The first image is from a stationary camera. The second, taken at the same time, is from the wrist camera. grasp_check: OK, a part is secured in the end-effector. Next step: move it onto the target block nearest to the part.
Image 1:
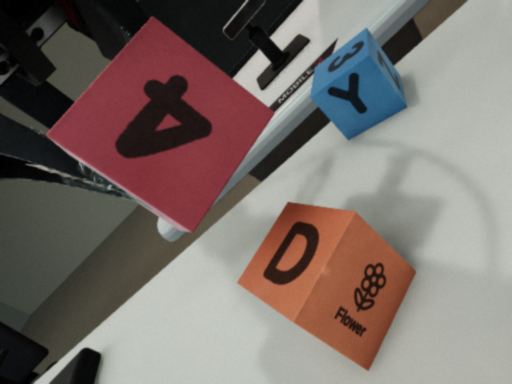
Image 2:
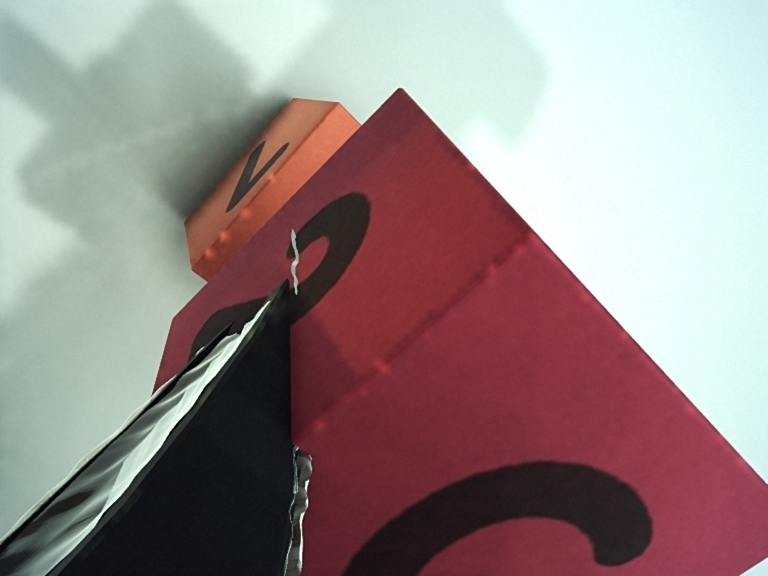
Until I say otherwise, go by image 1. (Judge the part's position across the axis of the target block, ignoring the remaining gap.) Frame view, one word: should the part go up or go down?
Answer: down
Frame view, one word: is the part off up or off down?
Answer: up
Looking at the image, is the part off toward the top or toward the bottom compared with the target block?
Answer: It's off toward the top of the image.
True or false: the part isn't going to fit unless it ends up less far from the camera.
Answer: True
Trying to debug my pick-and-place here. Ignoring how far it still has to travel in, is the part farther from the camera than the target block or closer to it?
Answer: Farther
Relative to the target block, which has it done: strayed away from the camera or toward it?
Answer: away
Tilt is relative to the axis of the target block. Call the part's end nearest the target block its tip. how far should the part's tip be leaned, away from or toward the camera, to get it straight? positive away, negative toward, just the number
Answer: +14°
